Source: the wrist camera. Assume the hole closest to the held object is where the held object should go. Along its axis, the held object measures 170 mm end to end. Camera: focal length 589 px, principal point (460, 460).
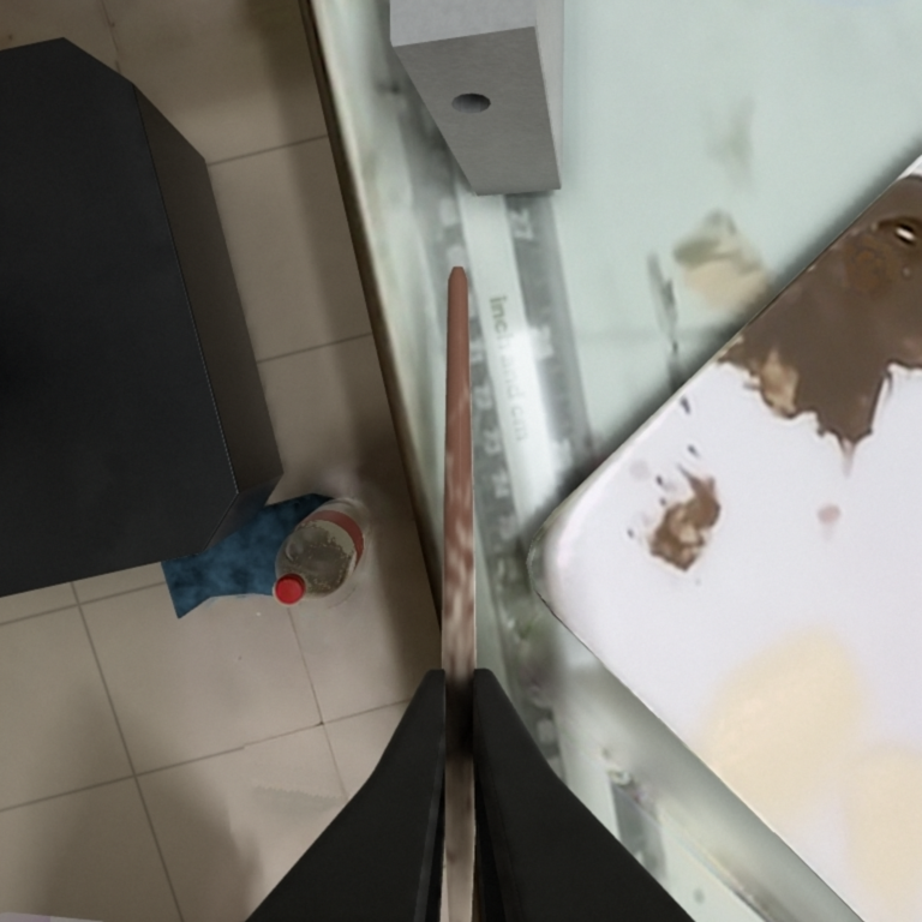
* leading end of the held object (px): (457, 266)
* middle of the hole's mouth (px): (471, 103)
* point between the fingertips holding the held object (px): (459, 695)
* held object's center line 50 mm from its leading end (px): (458, 571)
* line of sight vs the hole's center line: 64 degrees
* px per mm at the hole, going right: 6.7
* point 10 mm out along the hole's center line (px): (471, 173)
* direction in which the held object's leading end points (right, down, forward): [0.00, -0.98, -0.18]
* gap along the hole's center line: 23.4 mm
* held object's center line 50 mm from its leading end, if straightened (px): (459, 579)
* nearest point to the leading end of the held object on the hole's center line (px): (471, 264)
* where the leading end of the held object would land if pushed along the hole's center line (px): (457, 109)
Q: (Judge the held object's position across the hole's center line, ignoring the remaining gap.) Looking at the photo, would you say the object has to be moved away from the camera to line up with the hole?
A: No
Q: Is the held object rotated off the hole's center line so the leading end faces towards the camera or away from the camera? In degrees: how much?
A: towards, 5 degrees
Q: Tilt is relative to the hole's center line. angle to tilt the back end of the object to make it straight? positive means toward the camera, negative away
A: +5°
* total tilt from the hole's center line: 5 degrees
